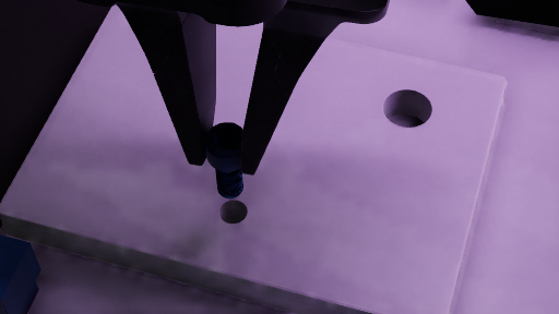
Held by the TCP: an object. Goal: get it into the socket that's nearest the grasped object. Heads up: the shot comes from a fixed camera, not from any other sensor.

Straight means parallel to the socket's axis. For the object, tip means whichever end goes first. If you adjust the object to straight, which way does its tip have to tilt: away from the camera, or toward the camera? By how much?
Toward the camera, 5.5 degrees
